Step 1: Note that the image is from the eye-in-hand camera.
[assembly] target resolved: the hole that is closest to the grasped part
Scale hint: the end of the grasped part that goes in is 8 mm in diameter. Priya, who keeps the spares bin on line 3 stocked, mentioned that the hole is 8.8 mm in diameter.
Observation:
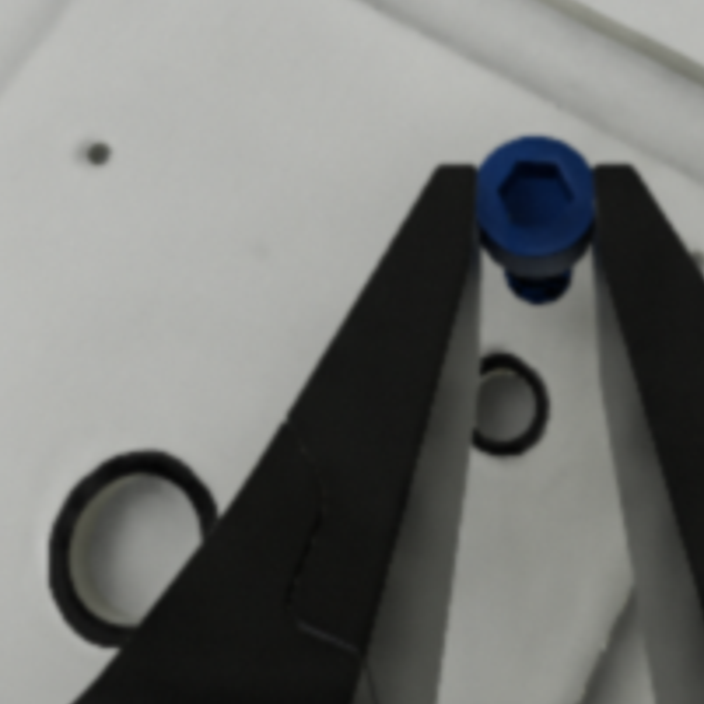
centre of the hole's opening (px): [501, 404]
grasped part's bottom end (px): [538, 272]
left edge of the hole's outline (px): [468, 405]
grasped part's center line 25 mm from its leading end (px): [535, 203]
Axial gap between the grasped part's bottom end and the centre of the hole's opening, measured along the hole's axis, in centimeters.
Hard to tell when looking along the axis: roughly 1 to 2.7 cm. A side view would help.
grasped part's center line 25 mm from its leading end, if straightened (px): [538, 236]
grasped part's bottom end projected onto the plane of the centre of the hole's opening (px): [538, 293]
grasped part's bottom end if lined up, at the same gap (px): [496, 399]
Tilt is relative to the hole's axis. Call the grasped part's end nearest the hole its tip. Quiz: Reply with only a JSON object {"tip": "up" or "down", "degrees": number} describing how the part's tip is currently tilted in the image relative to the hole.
{"tip": "down", "degrees": 8}
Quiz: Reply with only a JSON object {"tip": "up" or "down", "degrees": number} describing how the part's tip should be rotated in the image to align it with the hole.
{"tip": "up", "degrees": 8}
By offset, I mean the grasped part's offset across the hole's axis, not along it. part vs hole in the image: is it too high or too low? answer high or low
high
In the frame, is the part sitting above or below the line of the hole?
Above
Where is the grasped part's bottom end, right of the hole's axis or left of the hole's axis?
right
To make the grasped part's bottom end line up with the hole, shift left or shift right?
left
